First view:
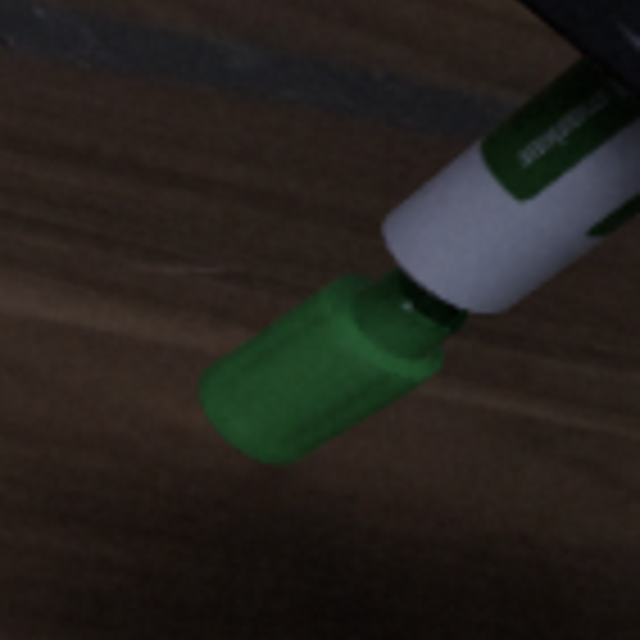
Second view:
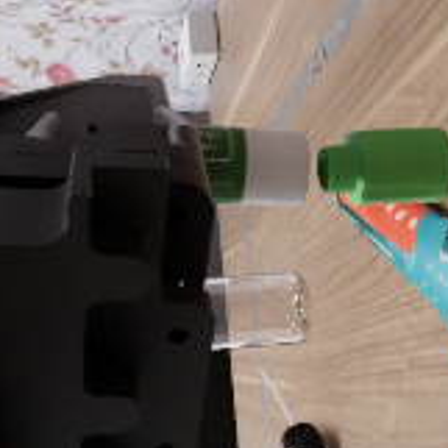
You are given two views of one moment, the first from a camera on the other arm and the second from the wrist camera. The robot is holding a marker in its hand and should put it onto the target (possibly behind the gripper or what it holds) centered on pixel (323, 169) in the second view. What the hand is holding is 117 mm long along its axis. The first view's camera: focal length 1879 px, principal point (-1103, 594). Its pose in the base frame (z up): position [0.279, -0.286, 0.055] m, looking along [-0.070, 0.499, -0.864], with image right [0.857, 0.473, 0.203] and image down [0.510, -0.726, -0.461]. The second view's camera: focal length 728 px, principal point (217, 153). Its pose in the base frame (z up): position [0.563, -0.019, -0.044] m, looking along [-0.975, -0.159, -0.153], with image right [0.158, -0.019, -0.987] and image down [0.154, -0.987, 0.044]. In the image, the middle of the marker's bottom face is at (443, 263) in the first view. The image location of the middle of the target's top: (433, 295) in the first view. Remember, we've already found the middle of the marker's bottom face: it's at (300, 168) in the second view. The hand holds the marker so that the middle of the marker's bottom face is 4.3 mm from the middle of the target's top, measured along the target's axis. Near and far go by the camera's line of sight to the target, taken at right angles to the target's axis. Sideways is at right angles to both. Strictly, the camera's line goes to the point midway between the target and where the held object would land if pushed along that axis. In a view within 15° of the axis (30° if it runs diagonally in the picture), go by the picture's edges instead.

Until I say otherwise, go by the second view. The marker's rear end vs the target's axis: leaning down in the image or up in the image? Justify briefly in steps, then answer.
Leading end at (300, 168)
10 mm back along its center line: (257, 166)
If it were straight, that would be at (257, 170)
The difference has a component of 4.1 px up in the image
At about 4.48 px/mm, that's 4.1 / 4.48 = 0.9 mm
Its rear end leans asin(0.9 / 10) = 5° that way, so its leading end points down in the image
Final answer: up
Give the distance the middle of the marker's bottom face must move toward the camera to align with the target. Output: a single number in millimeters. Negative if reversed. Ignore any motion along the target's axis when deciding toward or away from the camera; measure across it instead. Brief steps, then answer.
The second view: leading end at (300, 168), target at (323, 169)
The first view: leading end at (443, 263), target at (433, 295)
Let g be the gap along the axis, d the offset away from the second view's camera, and s the offset downward in the second view
s ≈ -0.5 mm
In the second view it looks 4.9 mm out along the axis: 0.96 g + 0.29 d = 4.9
In the first view it looks -2.4 mm across the axis (down is positive): -0.77 d + 0.64 s = -2.4
Solving: g = 4.3 mm, d = 2.7 mm
Final answer: +2.7
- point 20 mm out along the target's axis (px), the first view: (588, 192)
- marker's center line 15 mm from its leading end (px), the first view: (557, 176)
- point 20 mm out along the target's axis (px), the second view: (234, 174)
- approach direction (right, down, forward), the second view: [0.99, -0.04, 0.15]
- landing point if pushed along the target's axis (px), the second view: (319, 167)
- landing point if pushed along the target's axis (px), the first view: (412, 284)
